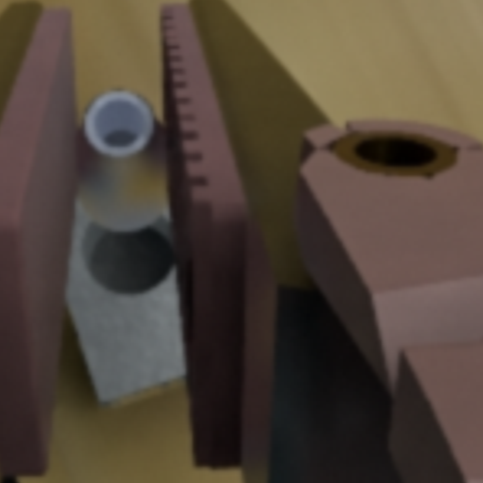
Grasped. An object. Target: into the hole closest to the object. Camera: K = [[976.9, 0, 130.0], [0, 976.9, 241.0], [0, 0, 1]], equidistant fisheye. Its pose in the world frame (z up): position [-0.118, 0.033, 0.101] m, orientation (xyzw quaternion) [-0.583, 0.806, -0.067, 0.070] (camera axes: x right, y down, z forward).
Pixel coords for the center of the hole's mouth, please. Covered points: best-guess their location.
(129, 247)

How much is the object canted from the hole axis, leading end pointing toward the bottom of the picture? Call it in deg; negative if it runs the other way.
0

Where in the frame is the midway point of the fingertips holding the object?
(118, 93)

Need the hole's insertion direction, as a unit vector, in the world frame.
[0.00, 0.00, -1.00]

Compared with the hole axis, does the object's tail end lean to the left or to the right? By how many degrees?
1° right

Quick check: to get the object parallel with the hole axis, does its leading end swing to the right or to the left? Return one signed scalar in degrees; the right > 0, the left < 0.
1

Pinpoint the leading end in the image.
(124, 186)

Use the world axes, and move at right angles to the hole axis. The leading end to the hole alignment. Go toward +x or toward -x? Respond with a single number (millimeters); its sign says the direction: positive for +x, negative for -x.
-3.7

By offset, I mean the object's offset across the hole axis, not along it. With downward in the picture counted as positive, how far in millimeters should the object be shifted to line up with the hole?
+3.9 mm

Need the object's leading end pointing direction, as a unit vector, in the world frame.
[0.00, 0.02, -1.00]

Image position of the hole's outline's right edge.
(177, 247)

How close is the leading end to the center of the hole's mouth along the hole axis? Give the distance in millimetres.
Hard to tell when looking along the axis: probably 11 to 26 mm. A side view would settle it.

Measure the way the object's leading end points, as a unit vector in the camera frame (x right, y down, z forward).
[0.02, 0.19, 0.98]

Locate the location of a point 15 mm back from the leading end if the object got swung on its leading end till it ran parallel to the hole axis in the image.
(119, 152)

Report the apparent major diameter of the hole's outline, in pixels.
96

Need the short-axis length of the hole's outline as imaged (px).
93

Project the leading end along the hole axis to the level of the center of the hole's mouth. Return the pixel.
(130, 220)

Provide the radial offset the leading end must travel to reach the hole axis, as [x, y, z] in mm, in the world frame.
[-3.7, 1.3, 0.0]

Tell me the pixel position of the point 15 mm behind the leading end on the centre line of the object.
(121, 151)

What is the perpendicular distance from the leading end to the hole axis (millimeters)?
3.9
